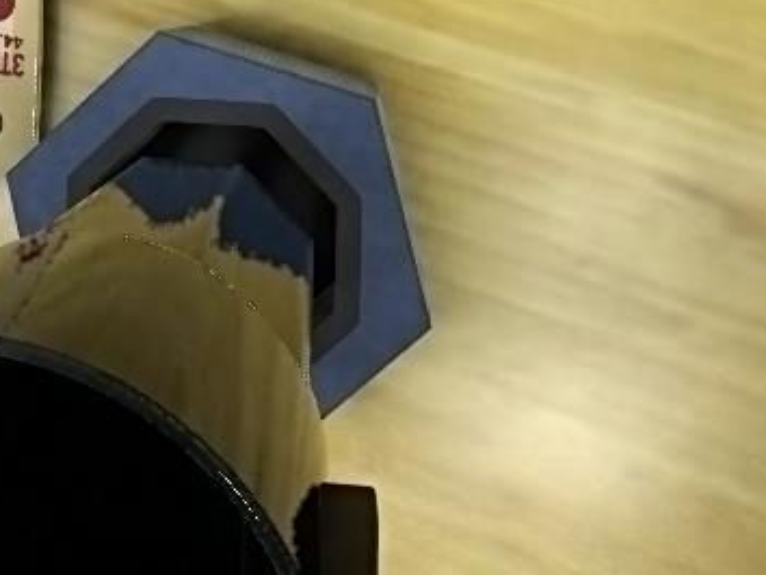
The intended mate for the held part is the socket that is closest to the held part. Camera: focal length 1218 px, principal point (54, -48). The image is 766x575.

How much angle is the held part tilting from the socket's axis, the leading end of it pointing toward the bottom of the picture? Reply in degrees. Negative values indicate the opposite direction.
-7
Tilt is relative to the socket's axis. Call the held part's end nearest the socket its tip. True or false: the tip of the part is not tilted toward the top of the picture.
False
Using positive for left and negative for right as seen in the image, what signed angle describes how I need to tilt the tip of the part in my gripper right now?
2°
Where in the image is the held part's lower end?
(191, 275)
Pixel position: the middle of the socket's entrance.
(208, 248)
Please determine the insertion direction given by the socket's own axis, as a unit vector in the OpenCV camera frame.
[0.26, 0.03, 0.96]
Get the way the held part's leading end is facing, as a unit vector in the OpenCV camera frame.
[0.29, -0.08, 0.95]
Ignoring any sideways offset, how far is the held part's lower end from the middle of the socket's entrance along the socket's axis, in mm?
Unclear from nearly end-on: roughly 19 to 50 mm. A side view would settle it.
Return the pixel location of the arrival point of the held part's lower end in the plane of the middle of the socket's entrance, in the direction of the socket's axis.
(210, 247)
